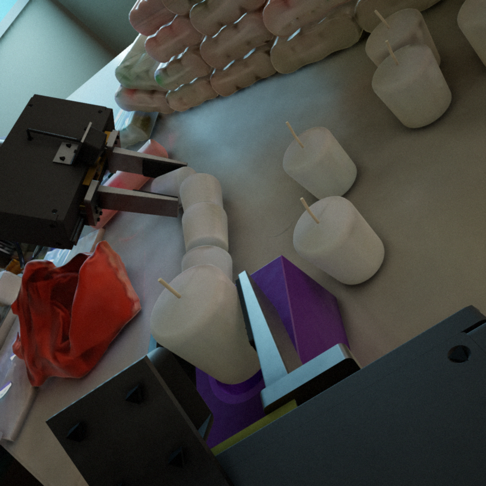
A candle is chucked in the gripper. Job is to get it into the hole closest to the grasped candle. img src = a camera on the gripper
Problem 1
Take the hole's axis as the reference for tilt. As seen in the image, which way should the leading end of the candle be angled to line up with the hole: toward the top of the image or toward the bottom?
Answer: top
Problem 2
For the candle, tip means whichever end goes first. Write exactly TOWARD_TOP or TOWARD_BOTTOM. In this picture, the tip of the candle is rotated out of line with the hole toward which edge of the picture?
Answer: TOWARD_BOTTOM
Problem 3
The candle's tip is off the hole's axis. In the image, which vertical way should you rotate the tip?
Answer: Up
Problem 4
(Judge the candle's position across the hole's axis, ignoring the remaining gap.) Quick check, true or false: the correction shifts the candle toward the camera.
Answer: False
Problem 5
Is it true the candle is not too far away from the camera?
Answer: Yes
